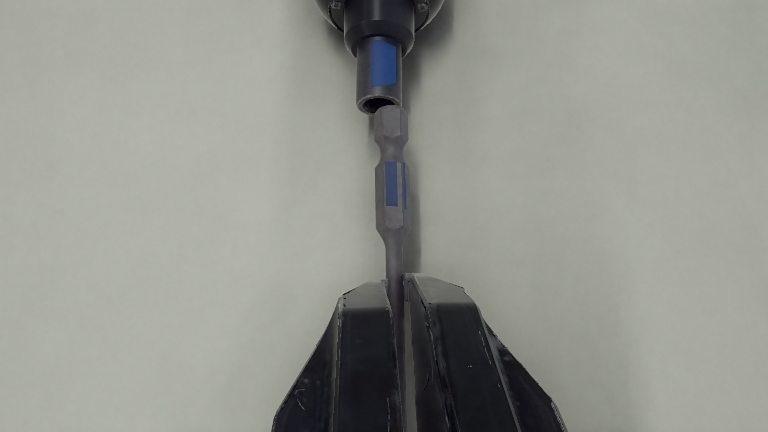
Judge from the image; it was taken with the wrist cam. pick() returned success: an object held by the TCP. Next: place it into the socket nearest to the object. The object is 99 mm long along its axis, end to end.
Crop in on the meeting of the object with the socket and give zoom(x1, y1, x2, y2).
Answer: zoom(240, 20, 490, 270)
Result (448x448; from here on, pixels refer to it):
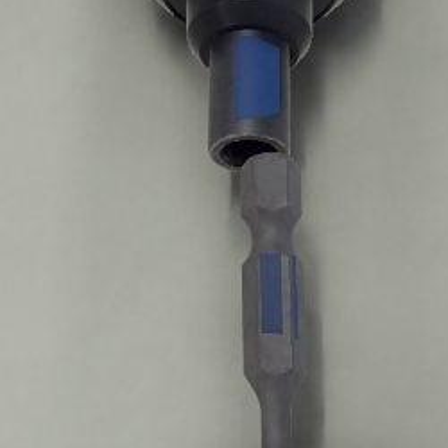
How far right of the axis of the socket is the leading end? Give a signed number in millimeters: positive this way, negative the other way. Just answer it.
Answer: 2.5
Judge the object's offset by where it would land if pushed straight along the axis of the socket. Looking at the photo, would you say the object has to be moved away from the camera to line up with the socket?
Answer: Yes
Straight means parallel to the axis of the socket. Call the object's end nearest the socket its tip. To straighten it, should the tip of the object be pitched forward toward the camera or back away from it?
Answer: The tip should be pitched back away from the camera.
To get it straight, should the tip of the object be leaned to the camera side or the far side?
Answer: Lean it 4° to the far side.
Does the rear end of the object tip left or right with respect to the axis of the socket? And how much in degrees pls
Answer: right, 1°
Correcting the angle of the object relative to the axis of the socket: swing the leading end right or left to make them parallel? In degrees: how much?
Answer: right, 1°
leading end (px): [270, 161]
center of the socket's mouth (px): [249, 154]
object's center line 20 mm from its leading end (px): [274, 327]
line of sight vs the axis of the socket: 62°
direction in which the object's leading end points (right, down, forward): [-0.02, -0.98, 0.21]
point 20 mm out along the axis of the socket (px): [249, 305]
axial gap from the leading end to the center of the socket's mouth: 4.6 mm
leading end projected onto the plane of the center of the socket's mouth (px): [269, 126]
